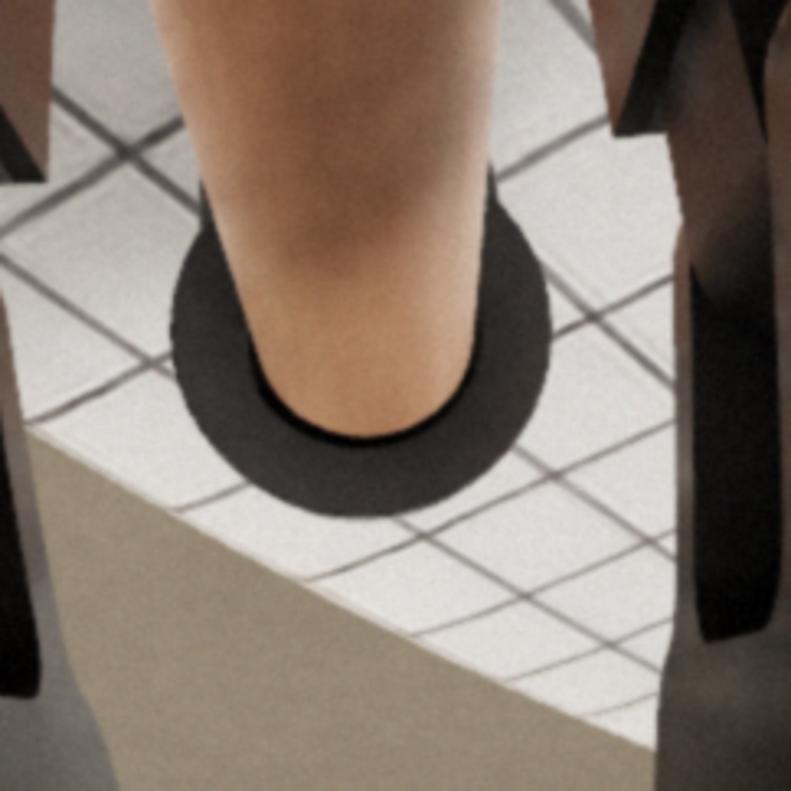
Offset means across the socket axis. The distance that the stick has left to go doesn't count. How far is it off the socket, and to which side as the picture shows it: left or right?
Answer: 0.6 mm to the right

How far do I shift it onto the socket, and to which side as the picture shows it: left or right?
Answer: 0.6 mm to the left

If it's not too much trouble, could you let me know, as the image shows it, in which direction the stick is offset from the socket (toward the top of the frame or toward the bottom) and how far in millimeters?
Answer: Toward the bottom of the frame, 2.1 mm

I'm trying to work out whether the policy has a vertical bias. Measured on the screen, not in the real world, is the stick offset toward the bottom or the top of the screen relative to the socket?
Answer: Bottom

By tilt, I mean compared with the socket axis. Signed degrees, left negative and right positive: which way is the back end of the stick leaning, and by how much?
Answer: -2°

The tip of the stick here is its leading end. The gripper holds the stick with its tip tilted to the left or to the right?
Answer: The tip is tilted to the right.

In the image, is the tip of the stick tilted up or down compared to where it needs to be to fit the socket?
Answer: down
